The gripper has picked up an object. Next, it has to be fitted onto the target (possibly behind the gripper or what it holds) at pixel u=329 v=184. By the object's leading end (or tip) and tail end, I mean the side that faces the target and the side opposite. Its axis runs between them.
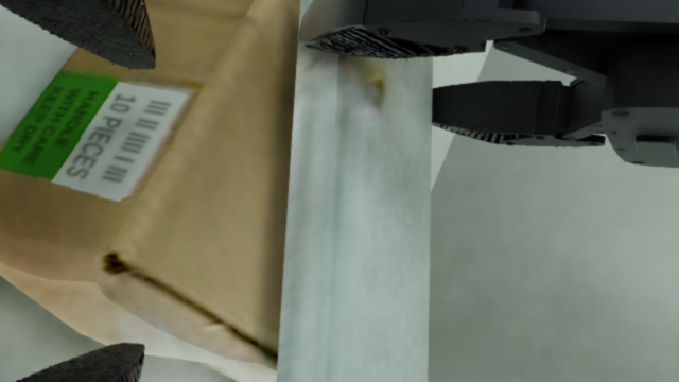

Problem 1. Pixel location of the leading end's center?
[348, 194]
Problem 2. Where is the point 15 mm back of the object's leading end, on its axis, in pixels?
[377, 192]
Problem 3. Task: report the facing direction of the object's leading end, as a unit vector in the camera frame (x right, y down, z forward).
[-0.84, 0.06, 0.55]
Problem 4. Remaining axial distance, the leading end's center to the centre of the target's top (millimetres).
22.5 mm
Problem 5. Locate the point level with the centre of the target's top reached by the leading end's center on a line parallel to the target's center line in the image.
[309, 194]
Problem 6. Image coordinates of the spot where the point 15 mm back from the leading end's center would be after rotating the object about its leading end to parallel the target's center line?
[376, 193]
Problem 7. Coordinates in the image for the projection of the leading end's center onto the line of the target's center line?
[367, 183]
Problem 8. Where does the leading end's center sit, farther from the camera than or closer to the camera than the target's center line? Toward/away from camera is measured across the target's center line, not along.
closer
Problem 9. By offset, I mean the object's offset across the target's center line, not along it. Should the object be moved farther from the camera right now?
Yes
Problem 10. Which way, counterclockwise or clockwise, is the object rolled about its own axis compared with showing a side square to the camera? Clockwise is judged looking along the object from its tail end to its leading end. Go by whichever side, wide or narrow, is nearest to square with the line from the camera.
clockwise
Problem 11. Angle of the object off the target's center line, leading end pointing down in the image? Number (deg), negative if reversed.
2
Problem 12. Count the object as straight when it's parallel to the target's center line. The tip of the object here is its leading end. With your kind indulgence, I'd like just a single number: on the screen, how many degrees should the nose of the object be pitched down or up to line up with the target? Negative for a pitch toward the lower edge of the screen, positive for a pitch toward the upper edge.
+2°
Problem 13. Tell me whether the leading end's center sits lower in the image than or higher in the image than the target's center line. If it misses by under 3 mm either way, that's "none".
lower
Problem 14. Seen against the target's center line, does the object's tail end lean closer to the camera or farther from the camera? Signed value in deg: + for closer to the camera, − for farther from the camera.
-1
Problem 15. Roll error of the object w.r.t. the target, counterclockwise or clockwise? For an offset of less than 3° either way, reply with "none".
counterclockwise
